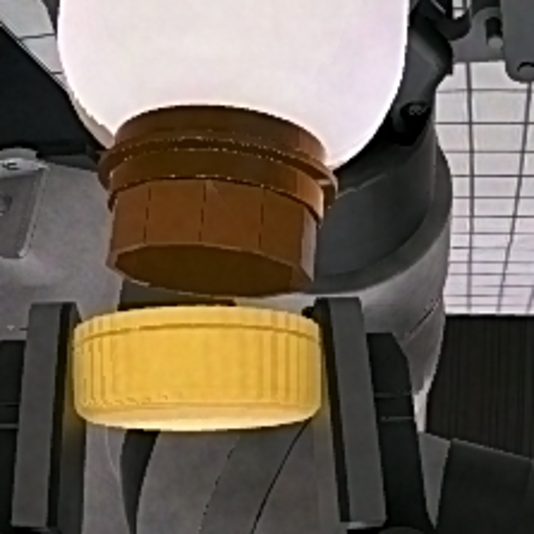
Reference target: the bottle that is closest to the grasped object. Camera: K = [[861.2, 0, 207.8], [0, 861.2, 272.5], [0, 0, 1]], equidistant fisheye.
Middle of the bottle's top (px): x=208, y=273
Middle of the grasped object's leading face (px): x=196, y=333
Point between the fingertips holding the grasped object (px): x=196, y=353
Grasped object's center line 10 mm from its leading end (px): x=197, y=395
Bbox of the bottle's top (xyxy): [106, 242, 312, 298]
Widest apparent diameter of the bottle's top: 207 px
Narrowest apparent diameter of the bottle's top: 53 px
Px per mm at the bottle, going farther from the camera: 1.6
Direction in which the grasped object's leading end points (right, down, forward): [-0.02, -0.96, 0.27]
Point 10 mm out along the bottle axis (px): x=202, y=333
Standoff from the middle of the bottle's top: 10 mm
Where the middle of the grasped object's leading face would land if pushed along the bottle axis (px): x=202, y=273

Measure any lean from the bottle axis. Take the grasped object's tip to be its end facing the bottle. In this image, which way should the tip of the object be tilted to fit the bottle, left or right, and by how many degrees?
Right, 6.4 degrees

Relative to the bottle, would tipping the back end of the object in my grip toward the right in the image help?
No

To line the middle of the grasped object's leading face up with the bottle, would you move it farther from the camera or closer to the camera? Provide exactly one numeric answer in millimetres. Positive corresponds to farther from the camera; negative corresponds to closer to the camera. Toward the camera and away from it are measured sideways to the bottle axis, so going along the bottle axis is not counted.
0
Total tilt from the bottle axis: 6.5°
